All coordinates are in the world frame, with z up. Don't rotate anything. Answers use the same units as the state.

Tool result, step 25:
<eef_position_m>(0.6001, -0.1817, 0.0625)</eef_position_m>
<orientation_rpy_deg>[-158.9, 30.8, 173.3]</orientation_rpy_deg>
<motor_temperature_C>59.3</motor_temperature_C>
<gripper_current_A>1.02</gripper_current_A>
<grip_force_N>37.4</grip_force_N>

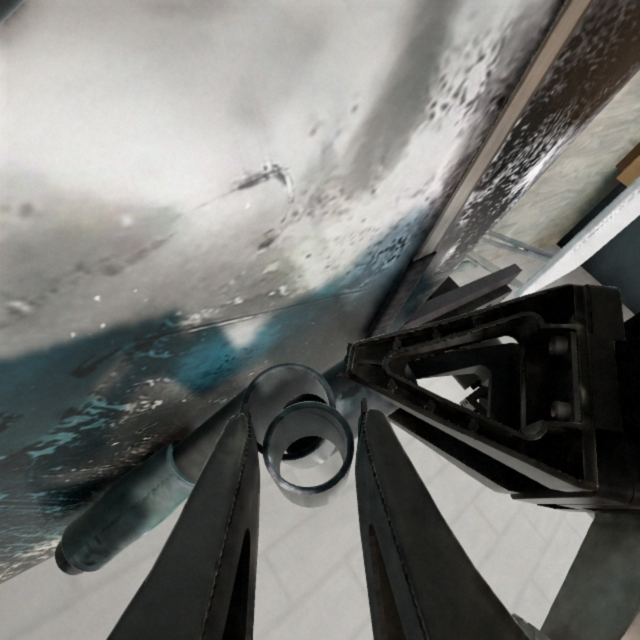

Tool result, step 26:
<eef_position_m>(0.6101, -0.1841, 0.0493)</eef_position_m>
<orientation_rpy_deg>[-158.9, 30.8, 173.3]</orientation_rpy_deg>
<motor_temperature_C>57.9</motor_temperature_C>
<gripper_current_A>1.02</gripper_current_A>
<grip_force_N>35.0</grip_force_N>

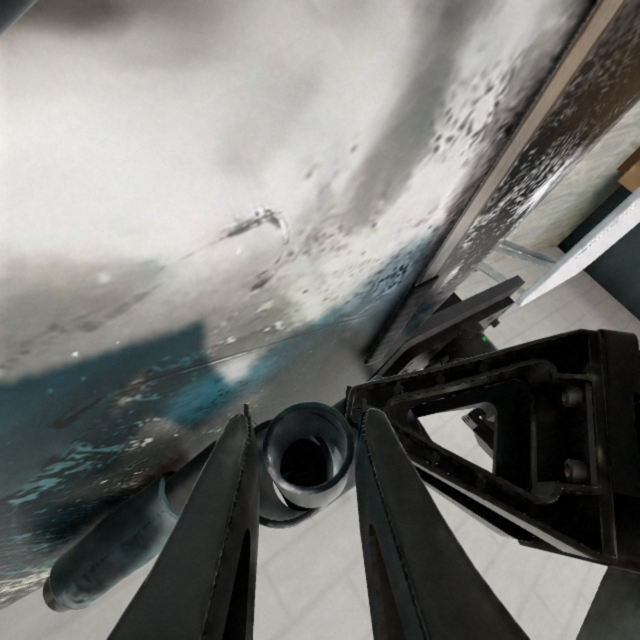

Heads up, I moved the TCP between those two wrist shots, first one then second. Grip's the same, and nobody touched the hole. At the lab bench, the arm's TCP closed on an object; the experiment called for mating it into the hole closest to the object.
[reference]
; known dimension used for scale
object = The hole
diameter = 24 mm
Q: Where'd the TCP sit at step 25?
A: (0.6001, -0.1817, 0.0625)
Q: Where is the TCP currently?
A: (0.6101, -0.1841, 0.0493)
